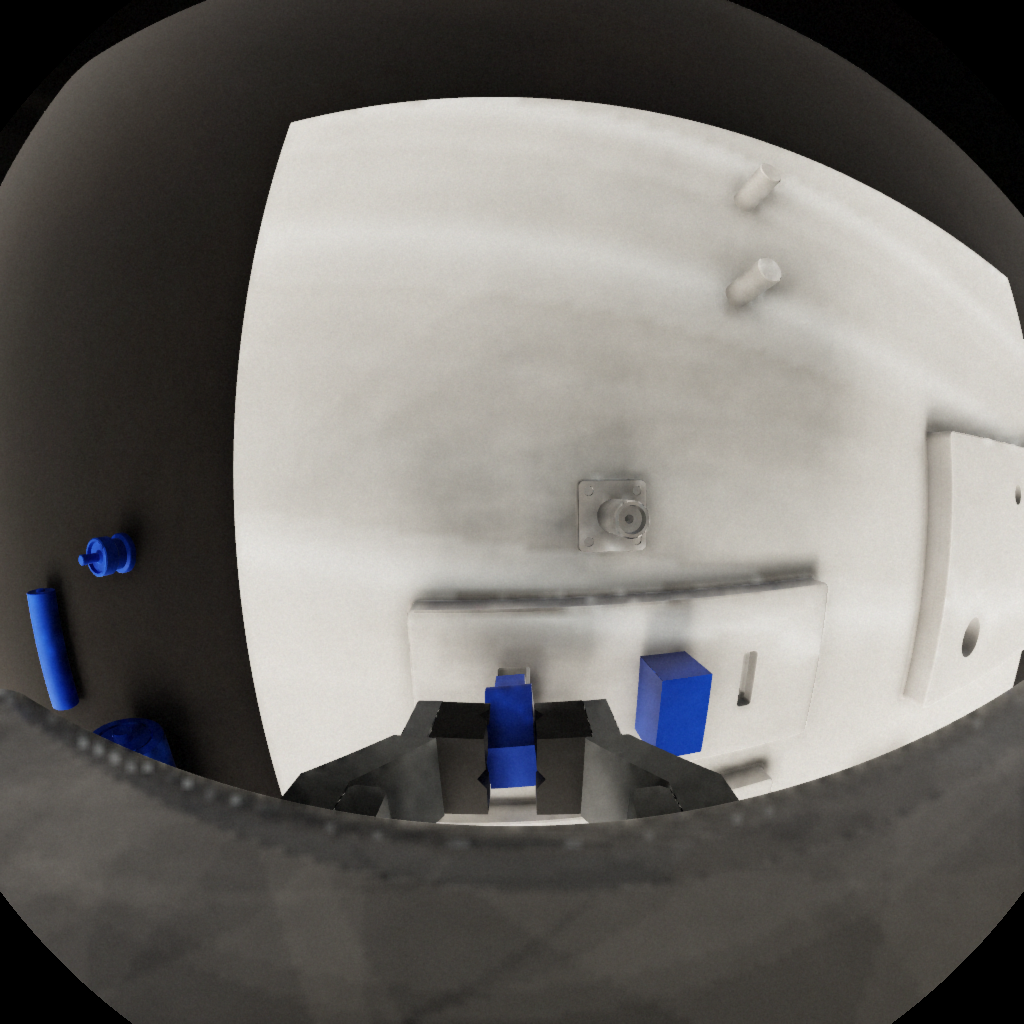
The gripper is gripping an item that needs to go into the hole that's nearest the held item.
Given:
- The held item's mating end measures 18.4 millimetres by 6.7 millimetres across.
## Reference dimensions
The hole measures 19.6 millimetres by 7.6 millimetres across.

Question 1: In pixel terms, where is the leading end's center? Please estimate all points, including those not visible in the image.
(514, 709)
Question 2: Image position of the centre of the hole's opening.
(514, 703)
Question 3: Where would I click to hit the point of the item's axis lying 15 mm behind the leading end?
(513, 741)
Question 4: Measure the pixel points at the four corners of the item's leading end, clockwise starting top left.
(496, 676), (524, 673), (532, 739), (505, 742)
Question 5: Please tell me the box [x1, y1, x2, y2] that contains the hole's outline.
[497, 666, 530, 736]
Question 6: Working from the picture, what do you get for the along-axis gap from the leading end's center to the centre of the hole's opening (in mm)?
2.9
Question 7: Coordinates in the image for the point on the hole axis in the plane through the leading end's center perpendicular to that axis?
(515, 708)
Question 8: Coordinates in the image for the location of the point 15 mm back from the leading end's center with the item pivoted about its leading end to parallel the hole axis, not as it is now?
(518, 742)
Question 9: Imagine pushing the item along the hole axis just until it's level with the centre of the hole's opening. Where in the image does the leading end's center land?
(514, 703)
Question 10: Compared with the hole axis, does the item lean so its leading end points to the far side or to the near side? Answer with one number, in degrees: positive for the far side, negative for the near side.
1
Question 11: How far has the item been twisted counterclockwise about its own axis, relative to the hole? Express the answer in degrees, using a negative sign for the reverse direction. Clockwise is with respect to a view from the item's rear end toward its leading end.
5
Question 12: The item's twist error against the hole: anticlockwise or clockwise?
The twist error is anticlockwise.
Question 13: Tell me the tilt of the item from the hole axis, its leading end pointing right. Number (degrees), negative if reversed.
4
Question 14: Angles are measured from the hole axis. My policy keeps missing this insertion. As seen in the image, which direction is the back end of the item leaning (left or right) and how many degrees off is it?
Left, 4 degrees
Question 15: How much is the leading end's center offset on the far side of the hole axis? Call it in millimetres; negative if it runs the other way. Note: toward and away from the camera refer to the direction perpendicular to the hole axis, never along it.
0.1
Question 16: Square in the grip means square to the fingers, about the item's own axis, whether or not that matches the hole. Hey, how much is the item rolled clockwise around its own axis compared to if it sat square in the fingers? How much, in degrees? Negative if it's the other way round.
-5
